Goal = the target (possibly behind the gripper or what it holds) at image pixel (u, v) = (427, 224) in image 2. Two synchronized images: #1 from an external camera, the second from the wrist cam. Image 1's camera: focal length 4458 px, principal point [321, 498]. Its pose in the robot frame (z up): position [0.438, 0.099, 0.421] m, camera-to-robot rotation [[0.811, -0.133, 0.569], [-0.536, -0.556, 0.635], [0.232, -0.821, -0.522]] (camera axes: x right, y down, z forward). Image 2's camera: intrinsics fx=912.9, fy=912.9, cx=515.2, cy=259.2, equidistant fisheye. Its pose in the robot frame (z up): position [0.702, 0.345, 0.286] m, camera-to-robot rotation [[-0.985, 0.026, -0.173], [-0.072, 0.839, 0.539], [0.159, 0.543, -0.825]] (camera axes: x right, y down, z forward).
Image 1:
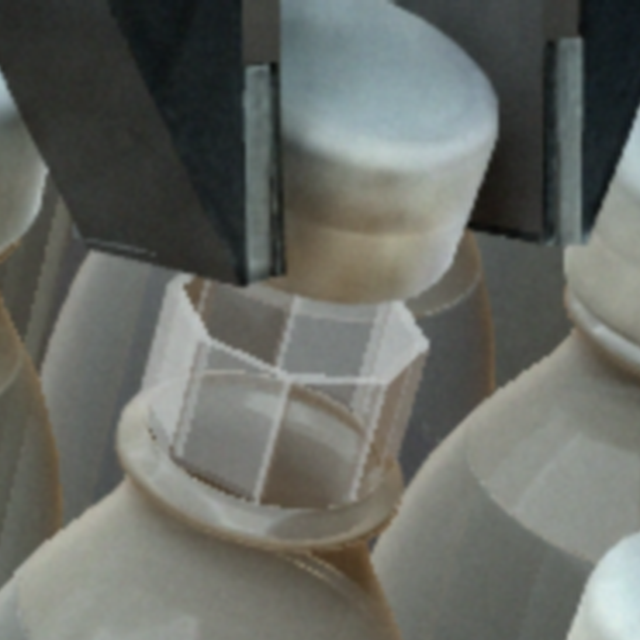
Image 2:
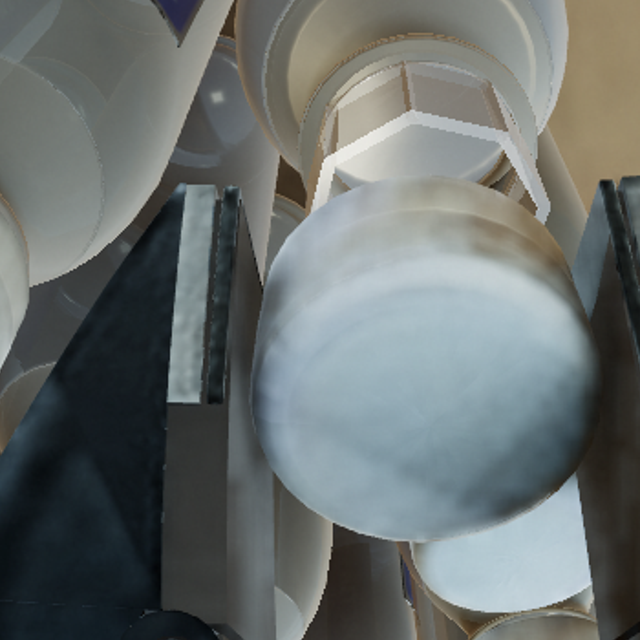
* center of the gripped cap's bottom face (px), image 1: [299, 209]
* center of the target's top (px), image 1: [299, 314]
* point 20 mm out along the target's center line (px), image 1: [346, 143]
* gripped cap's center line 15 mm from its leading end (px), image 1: [344, 87]
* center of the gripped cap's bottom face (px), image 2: [419, 316]
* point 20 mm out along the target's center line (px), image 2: [444, 338]
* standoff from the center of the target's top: 9 mm
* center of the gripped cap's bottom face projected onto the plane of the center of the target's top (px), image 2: [413, 270]
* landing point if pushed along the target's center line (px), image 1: [279, 282]
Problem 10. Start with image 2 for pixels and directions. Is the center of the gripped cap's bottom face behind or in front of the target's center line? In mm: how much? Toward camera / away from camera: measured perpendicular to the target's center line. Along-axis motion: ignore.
behind, 6 mm
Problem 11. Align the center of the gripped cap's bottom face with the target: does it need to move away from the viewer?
no
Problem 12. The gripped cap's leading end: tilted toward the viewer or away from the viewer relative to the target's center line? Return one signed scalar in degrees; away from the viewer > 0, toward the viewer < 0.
5.3
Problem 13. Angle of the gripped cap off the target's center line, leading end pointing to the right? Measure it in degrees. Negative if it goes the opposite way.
0.7
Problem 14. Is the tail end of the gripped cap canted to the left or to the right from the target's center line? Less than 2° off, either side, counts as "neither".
neither
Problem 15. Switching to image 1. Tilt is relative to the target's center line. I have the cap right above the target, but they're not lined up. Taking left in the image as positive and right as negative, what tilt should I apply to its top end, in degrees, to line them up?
4.4°
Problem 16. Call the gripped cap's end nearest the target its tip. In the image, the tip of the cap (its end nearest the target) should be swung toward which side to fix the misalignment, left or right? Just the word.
right
